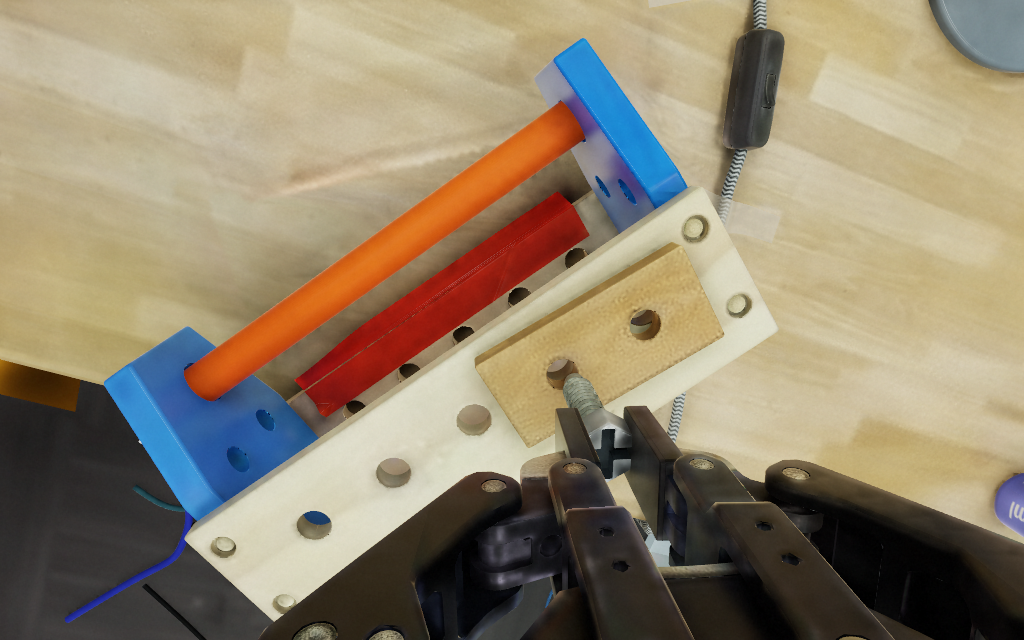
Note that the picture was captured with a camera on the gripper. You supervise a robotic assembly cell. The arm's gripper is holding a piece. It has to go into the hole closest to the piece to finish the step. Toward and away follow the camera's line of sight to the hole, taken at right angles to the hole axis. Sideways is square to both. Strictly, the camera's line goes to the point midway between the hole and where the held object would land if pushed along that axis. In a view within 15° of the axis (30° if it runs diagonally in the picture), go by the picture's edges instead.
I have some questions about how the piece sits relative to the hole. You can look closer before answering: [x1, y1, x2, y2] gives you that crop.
[510, 350, 620, 460]
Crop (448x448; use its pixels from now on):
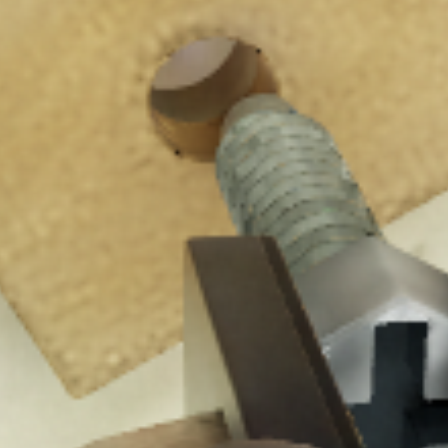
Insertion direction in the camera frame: [-0.11, -0.28, 0.95]
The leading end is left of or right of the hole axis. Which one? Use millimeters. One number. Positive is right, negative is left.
3
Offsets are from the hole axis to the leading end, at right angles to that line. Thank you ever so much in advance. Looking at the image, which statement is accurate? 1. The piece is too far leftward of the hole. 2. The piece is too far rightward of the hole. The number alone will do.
2
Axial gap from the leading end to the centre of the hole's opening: 5 mm
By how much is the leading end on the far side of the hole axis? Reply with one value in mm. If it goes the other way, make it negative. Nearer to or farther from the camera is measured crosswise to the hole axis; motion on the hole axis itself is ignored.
2
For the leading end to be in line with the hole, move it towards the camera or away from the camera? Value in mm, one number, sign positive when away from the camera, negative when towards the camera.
-2
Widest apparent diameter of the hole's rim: 129 px
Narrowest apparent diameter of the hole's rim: 118 px
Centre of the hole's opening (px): (214, 99)
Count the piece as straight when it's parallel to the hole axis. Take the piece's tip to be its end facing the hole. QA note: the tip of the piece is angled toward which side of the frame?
Right
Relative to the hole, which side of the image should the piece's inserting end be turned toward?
Left
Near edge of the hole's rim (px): (185, 46)
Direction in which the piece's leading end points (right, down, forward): [-0.08, -0.30, 0.95]
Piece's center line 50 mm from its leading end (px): (391, 415)
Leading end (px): (259, 128)
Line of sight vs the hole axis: 25 degrees
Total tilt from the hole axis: 2 degrees
